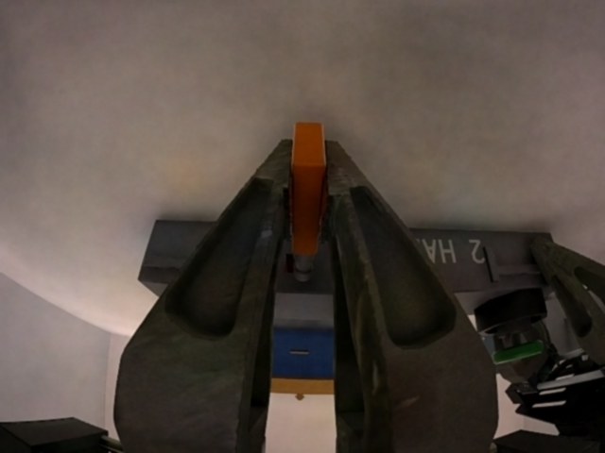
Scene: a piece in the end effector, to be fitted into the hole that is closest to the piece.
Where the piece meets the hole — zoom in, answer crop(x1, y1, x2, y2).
crop(250, 220, 350, 320)
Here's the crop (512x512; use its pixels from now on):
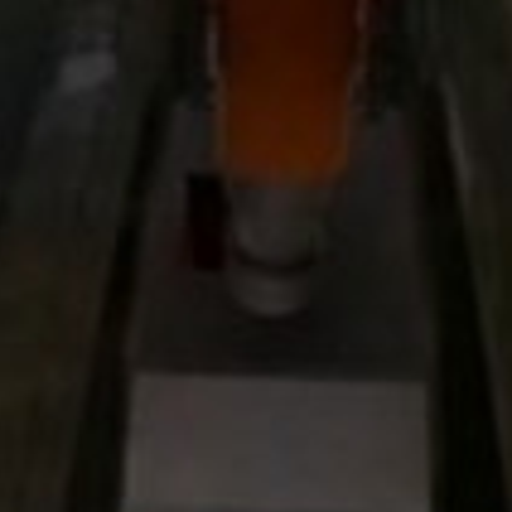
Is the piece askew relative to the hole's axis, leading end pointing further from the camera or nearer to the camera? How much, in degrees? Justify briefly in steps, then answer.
Leading end at (272, 276)
30 mm back along its center line: (282, 48)
If it were straight, that would be at (273, 93)
The difference has a component of 46.4 px further from the camera
At about 12.94 px/mm, that's 46.4 / 12.94 = 3.6 mm
Its back end leans asin(3.6 / 30) = 7° that way, so its leading end points nearer to the camera
Final answer: Nearer, 7°
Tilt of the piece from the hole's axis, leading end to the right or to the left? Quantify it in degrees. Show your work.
Leading end at (272, 276)
30 mm back along its center line: (282, 48)
If it were straight, that would be at (273, 93)
The difference has a component of 10.3 px to the right
At about 15.15 px/mm, that's 10.3 / 15.15 = 0.7 mm
Its back end leans asin(0.7 / 30) = 1° that way, so its leading end points to the left
Final answer: Left, 1°
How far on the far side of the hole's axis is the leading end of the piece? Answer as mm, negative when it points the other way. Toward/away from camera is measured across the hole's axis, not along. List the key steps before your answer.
Leading end at (272, 276), hole at (232, 223)
Gap along the axis ≈ 4.8 mm
Pushed straight in, it lands at (272, 298)
Its miss has a component of 76.0 px nearer to the camera
Scale that way ≈ 10.48 px/mm
Offset = 76.0 / 10.48 = 7.3 mm
Final answer: -7.3
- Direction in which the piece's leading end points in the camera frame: [-0.02, 0.64, 0.77]
